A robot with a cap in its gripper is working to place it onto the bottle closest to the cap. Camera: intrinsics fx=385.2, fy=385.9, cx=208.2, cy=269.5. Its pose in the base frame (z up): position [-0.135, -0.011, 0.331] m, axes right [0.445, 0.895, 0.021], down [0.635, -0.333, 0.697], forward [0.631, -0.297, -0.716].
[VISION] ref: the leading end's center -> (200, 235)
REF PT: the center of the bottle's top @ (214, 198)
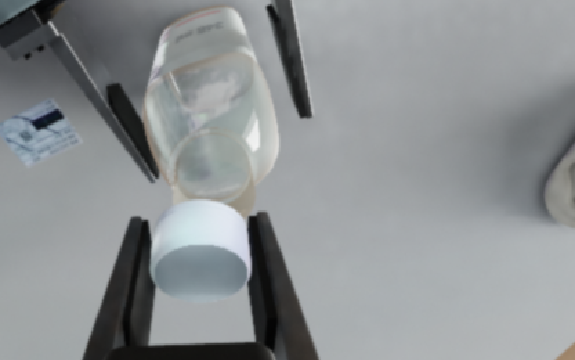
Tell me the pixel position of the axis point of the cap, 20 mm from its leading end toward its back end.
(201, 275)
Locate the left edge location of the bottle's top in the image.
(172, 200)
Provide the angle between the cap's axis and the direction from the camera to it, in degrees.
46°
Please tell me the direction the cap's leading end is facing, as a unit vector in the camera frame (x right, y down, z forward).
[-0.02, -0.78, 0.63]
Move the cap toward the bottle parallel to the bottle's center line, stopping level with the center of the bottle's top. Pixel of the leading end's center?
(200, 221)
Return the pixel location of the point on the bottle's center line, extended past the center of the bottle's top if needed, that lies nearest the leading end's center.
(215, 212)
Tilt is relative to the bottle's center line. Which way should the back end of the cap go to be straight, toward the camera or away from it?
Toward the camera, by 7°.
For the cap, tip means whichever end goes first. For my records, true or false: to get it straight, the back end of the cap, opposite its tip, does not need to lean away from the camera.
True
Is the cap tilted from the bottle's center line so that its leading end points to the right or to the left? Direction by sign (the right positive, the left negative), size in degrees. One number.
0
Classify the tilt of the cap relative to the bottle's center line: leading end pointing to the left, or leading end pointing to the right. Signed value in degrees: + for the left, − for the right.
0
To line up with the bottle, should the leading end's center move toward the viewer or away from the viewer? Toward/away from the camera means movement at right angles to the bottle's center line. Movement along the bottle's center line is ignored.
Toward
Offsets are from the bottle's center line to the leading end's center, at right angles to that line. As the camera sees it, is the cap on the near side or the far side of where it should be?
the far side
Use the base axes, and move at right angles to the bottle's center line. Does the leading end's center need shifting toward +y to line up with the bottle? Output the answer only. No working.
Yes
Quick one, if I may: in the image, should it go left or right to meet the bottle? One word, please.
right
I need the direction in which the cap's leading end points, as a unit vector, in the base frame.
[-0.11, 0.05, -0.99]
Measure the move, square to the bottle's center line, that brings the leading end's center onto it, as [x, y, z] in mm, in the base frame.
[-7.3, 10.0, 0.0]
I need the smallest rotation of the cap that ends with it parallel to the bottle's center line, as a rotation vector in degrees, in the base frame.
[-3, -6, 0]
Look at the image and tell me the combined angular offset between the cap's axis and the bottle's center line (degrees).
7°
